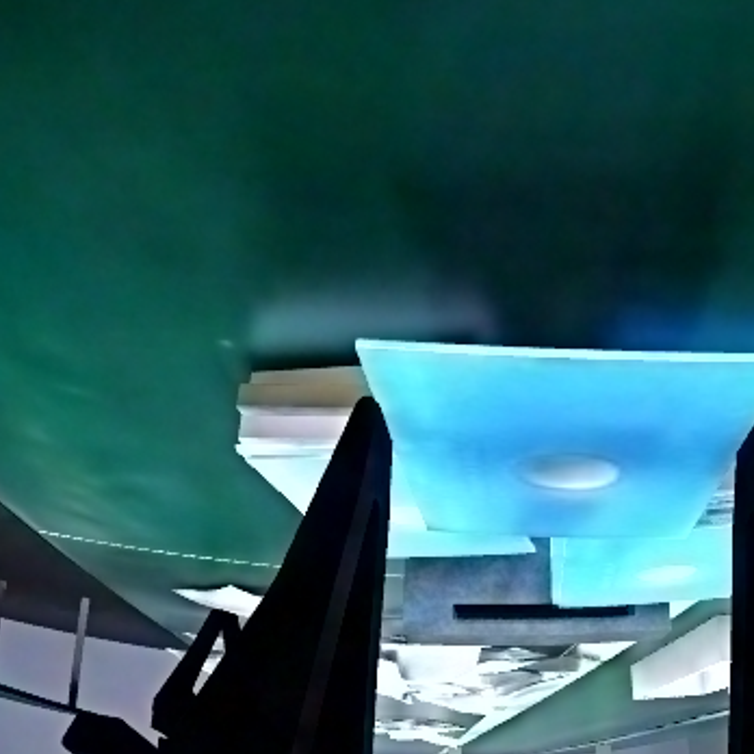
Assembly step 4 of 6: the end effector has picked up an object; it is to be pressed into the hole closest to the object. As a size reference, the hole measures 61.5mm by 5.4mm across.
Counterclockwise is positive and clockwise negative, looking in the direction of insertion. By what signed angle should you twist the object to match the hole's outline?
+3.5°

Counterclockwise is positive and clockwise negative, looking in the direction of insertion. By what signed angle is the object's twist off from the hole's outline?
-3.5°

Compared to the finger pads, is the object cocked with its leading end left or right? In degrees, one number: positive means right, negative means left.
0.6

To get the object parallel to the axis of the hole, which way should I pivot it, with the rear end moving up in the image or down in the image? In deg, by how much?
1.0° up

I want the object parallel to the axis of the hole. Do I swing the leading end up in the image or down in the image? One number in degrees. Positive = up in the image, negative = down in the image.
-1.0

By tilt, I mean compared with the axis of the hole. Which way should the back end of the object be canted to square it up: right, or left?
It should be canted right.

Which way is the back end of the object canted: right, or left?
It's canted left.

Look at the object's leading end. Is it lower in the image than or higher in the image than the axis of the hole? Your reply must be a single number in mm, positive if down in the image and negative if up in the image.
2.9

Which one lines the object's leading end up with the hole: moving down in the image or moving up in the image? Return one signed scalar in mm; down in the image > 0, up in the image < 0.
-2.9
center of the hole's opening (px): (544, 611)
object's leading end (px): (557, 535)
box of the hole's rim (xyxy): [452, 600, 636, 619]

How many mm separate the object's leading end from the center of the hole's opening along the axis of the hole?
Unclear from nearly end-on: about 80 to 109 mm. A side view would help.
